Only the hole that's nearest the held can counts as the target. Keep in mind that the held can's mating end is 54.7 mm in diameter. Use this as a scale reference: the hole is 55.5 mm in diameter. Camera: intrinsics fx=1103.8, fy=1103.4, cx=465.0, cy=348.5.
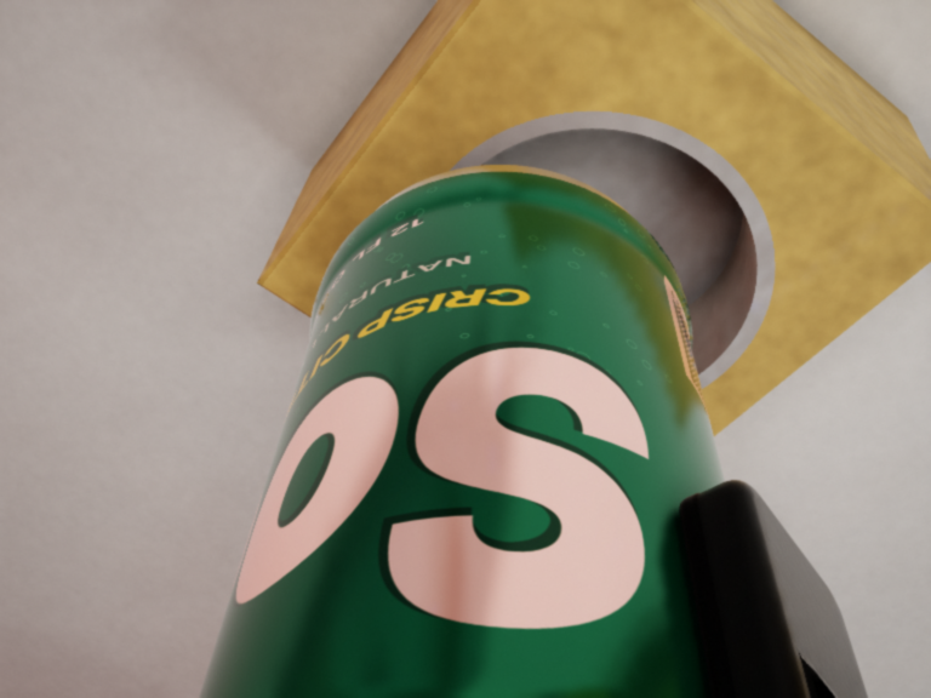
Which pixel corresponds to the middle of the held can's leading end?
(500, 317)

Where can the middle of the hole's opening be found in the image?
(589, 280)

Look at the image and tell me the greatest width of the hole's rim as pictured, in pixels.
329

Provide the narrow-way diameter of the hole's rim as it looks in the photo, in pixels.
278

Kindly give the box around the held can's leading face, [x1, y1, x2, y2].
[329, 162, 672, 447]

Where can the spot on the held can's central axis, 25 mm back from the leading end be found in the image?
(497, 422)

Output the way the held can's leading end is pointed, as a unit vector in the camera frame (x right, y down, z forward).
[0.04, -0.58, 0.81]

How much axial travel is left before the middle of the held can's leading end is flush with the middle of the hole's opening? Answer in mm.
23 mm

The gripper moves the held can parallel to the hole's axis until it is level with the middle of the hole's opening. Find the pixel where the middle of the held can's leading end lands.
(511, 240)

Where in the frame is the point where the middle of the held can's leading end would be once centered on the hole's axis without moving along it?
(586, 360)

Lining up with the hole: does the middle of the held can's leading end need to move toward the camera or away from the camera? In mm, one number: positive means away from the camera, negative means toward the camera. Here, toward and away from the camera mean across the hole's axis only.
+7

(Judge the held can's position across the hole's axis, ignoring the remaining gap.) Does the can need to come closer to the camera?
No.

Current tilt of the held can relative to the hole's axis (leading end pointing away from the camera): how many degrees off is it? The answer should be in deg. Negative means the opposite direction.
+0.5

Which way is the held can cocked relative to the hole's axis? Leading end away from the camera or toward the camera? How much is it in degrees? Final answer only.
0.5 deg away

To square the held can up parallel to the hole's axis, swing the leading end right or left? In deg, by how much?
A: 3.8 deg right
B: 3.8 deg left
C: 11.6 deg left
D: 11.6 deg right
A

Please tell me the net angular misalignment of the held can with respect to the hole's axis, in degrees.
3.9
